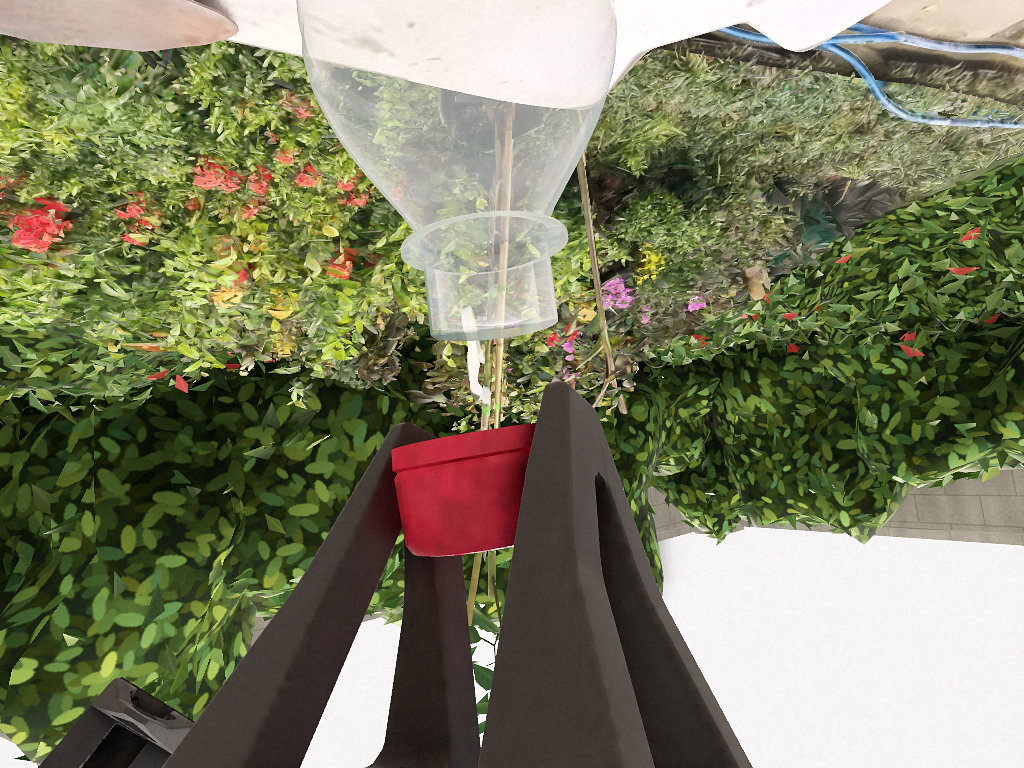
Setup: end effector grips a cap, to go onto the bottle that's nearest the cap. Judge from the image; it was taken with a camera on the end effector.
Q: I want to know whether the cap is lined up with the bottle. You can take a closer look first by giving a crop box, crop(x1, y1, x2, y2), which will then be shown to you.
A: crop(270, 310, 690, 730)
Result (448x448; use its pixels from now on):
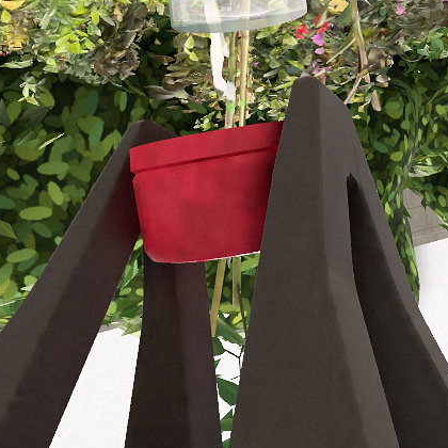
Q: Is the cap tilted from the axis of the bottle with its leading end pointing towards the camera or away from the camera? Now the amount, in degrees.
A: 2° away
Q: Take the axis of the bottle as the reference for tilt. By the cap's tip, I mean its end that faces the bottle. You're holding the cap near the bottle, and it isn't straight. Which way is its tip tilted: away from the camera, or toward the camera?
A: away
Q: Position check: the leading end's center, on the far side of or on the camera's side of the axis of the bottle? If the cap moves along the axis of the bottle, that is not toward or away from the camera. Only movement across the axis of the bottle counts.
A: camera's side
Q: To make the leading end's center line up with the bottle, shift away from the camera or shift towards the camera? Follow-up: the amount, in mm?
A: 8.4 mm away
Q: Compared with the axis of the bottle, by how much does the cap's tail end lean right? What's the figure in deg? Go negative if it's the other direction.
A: 3
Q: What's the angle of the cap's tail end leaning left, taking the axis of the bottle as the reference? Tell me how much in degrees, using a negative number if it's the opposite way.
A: -3
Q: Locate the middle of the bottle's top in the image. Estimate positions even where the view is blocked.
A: (239, 19)
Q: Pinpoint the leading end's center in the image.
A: (225, 134)
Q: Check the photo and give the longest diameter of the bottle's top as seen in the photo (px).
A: 137
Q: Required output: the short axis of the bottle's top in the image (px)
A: 26
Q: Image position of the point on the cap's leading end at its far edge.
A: (227, 138)
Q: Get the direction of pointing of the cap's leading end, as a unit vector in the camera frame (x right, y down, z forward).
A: [-0.17, -0.98, 0.13]
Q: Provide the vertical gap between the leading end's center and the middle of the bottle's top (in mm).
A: 20.7
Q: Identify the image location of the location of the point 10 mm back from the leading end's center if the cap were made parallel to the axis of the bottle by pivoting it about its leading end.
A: (232, 194)
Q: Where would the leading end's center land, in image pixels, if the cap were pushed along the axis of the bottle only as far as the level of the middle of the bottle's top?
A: (211, 13)
